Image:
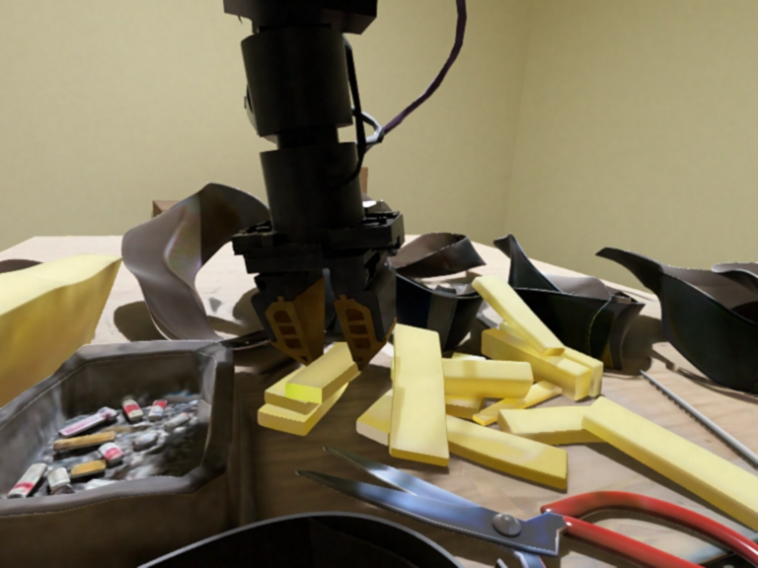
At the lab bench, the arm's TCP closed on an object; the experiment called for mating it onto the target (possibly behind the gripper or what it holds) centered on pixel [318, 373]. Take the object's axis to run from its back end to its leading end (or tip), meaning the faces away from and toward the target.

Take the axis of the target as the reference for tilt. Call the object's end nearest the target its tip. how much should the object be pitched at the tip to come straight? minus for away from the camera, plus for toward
-8°
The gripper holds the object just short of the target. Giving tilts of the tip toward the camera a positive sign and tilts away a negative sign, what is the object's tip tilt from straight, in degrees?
+8°
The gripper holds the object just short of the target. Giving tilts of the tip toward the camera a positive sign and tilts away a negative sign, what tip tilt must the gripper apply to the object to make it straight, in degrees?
-8°
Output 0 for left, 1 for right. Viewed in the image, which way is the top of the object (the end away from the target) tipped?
0
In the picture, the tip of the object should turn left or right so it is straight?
left
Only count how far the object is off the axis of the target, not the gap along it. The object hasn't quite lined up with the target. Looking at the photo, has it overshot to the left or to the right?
It has overshot to the right.
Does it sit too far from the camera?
No.
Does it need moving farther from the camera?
Yes.
